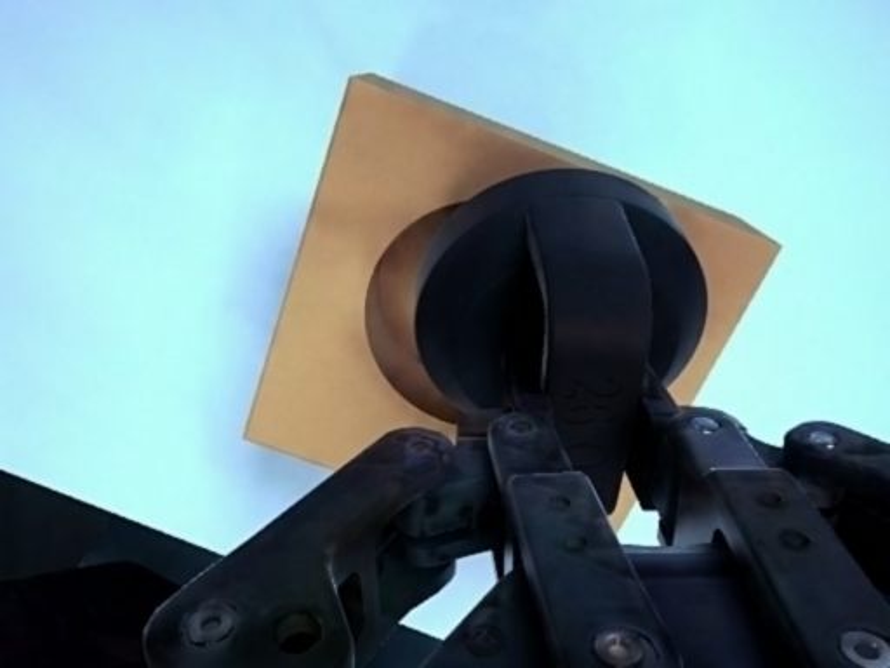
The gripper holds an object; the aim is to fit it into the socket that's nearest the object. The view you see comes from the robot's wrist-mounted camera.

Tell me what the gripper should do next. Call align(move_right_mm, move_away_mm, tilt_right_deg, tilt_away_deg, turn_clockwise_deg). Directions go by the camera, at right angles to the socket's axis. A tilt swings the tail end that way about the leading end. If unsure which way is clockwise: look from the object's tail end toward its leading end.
align(-19.8, 12.9, -2, -16, 0)
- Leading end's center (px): x=551, y=296
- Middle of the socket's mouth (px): x=485, y=321
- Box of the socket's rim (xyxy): [364, 199, 608, 428]
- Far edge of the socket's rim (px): x=498, y=428
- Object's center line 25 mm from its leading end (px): x=565, y=353
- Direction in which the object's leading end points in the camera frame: [-0.02, -0.60, 0.80]
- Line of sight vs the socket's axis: 21°
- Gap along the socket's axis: 20.8 mm
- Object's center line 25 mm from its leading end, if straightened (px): x=560, y=330
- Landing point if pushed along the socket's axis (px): x=546, y=274
